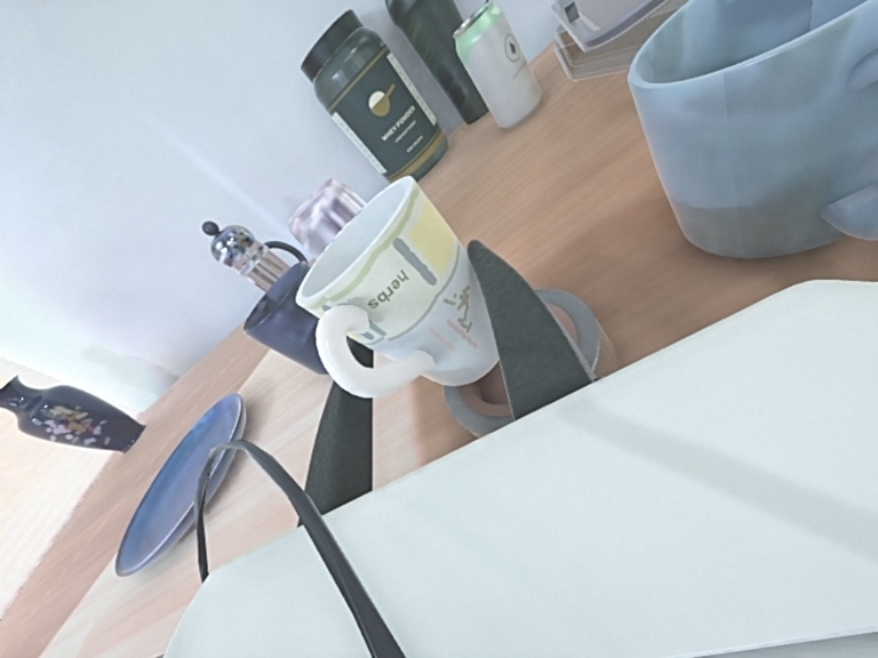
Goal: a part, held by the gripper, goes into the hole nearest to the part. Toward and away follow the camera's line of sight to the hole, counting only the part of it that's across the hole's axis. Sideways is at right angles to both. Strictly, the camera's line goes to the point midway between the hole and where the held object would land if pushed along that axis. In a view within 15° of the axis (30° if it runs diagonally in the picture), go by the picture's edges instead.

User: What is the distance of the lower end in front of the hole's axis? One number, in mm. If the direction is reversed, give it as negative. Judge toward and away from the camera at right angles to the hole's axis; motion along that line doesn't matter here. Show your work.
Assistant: Lower end at (472, 349), hole at (510, 354)
Gap along the axis ≈ 4.4 mm
Pushed straight in, it lands at (476, 353)
Its miss has a component of 24.2 px away from the viewer
Scale that way ≈ 1.26 px/mm
Offset = 24.2 / 1.26 = 19.2 mm
=> -19.2
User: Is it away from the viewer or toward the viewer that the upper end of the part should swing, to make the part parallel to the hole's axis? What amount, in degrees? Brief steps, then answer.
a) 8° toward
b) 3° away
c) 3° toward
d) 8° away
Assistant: If it were straight, the part would be seen about 50° from end-on
It's seen about 53° from end-on
Its upper end leans 53 - 50 = 3° away from the viewer, so its lower end points toward the viewer
=> c
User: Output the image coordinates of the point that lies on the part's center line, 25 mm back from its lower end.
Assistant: (444, 323)
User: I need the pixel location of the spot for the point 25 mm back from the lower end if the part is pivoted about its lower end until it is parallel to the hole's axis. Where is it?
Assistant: (445, 323)
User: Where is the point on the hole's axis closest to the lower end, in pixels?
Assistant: (506, 349)
